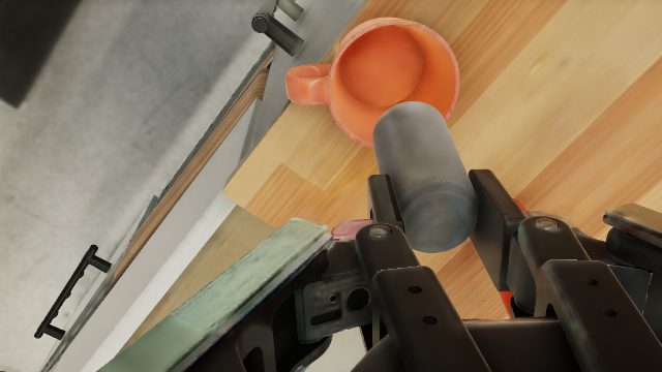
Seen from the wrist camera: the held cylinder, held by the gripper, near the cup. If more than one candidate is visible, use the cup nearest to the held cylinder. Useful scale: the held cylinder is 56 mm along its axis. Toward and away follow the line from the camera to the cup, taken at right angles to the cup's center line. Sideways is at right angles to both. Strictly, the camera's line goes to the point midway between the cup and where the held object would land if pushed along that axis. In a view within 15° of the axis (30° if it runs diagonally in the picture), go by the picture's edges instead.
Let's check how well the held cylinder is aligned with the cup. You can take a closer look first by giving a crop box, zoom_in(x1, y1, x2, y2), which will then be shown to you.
zoom_in(240, 0, 550, 310)
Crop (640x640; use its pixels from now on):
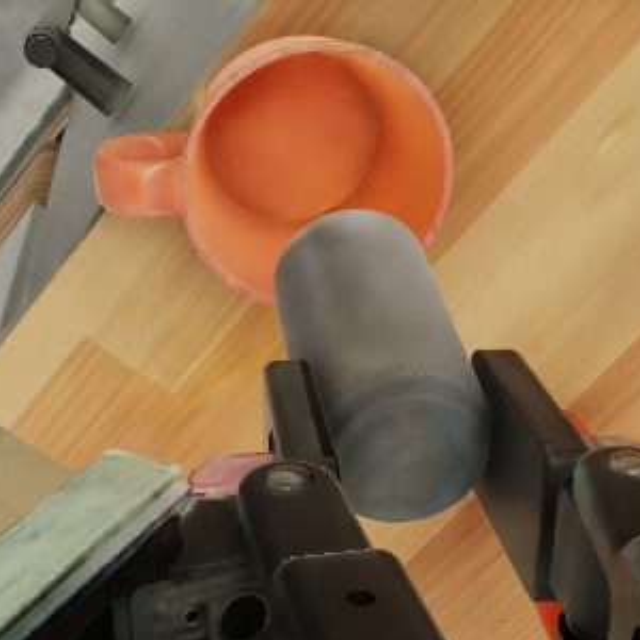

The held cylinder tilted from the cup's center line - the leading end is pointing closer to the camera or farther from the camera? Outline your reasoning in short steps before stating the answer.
If it were straight, the held cylinder would be seen about 24° from end-on
It's seen about 31° from end-on
Its back end leans 31 - 24 = 7° farther from the camera, so its leading end points closer to the camera
Answer: Closer

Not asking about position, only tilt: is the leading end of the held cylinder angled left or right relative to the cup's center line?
Right

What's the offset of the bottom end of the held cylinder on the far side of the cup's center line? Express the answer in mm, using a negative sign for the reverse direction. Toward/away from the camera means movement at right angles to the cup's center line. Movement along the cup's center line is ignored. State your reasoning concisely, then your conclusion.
Leading end at (348,276), cup at (316,183)
Gap along the axis ≈ 35.0 mm
Pushed straight in, it lands at (319,216)
Its miss has a component of 30.4 px farther from the camera
Scale that way ≈ 4.45 px/mm
Offset = 30.4 / 4.45 = 6.8 mm
Answer: +6.8
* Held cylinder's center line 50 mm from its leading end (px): (399,442)
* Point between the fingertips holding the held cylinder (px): (388,410)
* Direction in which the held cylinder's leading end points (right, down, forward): [-0.03, -0.57, 0.82]
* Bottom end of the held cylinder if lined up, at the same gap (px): (346,239)
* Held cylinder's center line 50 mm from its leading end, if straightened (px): (411,402)
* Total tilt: 8 degrees
